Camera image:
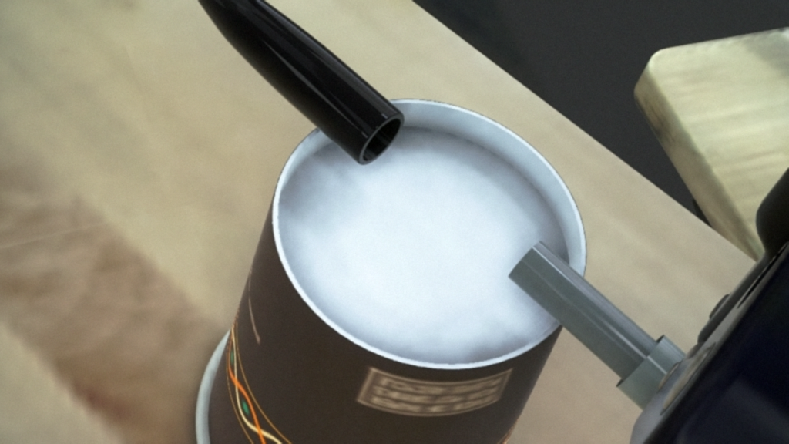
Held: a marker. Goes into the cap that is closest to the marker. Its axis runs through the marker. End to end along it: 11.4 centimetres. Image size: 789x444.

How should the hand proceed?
Shift the marker 0.7 mm toward the bottom of the picture. Then slide it straight in.
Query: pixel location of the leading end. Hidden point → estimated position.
(524, 259)
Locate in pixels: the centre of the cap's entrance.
(381, 139)
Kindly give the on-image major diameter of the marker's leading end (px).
49
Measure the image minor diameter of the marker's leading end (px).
4
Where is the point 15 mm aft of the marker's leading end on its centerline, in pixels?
(588, 315)
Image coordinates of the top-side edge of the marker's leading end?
(541, 240)
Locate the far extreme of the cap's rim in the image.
(388, 145)
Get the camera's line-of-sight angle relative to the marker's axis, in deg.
85
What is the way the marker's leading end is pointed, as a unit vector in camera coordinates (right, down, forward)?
[-0.72, -0.66, 0.22]
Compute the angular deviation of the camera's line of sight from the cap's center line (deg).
71
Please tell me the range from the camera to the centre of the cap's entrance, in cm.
17.4 cm
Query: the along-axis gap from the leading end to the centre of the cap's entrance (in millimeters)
35.4
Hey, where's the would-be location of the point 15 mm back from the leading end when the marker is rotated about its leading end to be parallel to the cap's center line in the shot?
(588, 314)
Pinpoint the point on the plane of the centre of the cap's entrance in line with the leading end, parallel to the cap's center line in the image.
(384, 137)
